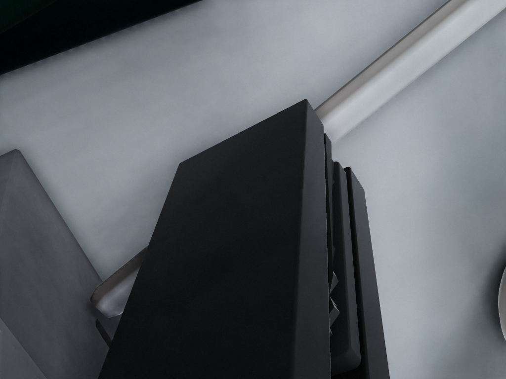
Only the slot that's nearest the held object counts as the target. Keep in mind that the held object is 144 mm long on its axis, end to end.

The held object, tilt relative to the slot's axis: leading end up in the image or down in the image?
down
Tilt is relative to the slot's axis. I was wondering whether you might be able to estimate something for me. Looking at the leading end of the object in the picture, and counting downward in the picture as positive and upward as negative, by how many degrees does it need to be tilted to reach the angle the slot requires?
-13°
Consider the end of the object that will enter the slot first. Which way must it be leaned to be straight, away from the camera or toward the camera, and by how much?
Toward the camera, 2°
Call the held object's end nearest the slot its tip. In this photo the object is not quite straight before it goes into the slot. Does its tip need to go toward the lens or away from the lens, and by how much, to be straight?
Toward the lens, 2°
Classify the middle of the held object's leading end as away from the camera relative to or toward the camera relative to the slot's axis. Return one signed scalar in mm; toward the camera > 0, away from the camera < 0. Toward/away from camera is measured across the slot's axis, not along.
4.1
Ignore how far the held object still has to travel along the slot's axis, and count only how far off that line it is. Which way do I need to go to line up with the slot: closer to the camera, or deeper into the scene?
Deeper into the scene.
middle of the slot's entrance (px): (106, 337)
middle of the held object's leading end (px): (98, 306)
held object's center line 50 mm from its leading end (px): (296, 147)
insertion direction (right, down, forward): [-0.89, 0.44, -0.09]
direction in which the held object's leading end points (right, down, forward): [-0.78, 0.63, -0.07]
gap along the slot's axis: 2.1 mm
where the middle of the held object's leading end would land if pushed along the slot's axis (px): (88, 311)
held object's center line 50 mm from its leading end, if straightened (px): (324, 194)
